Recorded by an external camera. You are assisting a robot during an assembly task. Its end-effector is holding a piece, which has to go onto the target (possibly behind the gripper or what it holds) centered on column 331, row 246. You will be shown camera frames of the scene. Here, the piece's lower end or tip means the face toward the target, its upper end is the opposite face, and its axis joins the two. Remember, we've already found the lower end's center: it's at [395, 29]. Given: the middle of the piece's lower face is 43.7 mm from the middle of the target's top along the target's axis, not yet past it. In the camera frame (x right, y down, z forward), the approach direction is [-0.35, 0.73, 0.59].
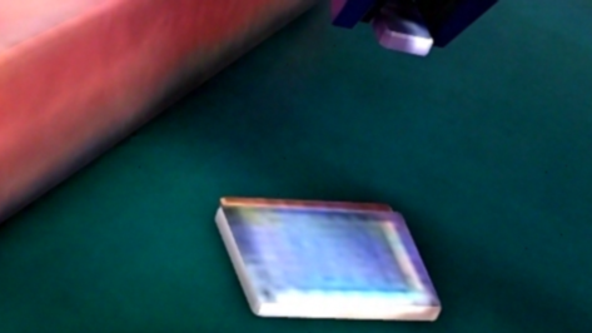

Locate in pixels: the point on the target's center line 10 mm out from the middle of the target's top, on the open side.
[348, 205]
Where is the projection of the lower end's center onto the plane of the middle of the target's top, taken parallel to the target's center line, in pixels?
[317, 229]
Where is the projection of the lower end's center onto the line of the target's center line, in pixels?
[413, 46]
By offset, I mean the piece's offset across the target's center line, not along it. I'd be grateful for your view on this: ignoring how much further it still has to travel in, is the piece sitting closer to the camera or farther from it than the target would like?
farther
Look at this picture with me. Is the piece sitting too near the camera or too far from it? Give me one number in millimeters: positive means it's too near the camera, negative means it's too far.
-3.3 mm
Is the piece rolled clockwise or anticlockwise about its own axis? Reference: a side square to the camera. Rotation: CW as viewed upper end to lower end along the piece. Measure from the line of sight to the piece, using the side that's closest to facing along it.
anticlockwise
